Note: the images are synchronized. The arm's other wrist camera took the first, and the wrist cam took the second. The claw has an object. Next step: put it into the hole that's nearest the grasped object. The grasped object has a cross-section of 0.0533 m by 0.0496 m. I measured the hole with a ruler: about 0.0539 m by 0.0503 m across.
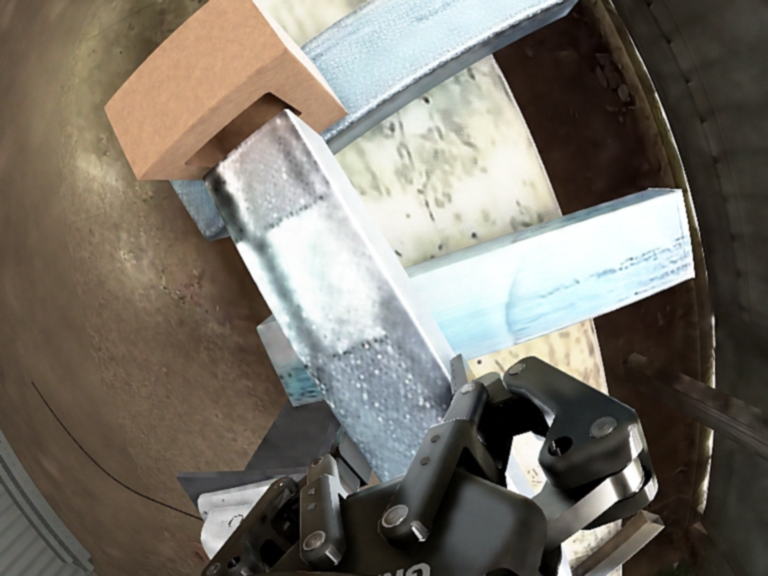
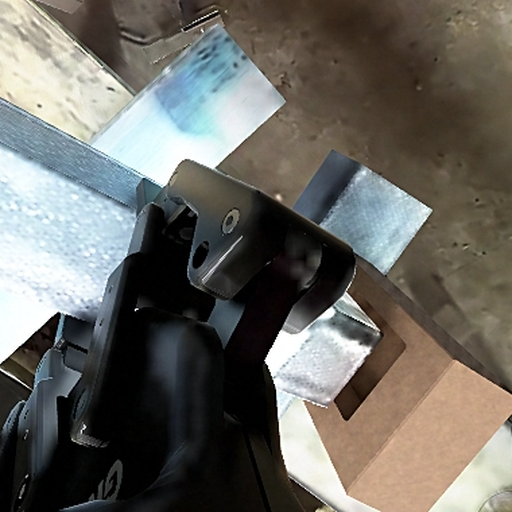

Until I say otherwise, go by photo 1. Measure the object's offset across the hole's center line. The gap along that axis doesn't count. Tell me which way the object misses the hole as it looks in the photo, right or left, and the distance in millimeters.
Right, 3.0 millimeters

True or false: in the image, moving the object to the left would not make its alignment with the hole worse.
True

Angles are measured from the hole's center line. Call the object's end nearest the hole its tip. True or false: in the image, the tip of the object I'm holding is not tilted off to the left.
True

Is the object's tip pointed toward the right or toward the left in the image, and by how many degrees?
Toward the right, 3°

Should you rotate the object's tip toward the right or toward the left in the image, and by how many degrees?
Toward the left, 3°

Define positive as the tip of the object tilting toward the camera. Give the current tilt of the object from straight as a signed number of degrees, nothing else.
-10

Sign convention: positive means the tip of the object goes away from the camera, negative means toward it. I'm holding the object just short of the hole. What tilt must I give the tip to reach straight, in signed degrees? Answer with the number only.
-10

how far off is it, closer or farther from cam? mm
farther, 3.4 mm

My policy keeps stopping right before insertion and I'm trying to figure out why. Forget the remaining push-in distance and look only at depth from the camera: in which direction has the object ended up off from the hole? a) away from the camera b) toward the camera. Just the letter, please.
a

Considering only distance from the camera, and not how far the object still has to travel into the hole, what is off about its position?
It is too far from the camera
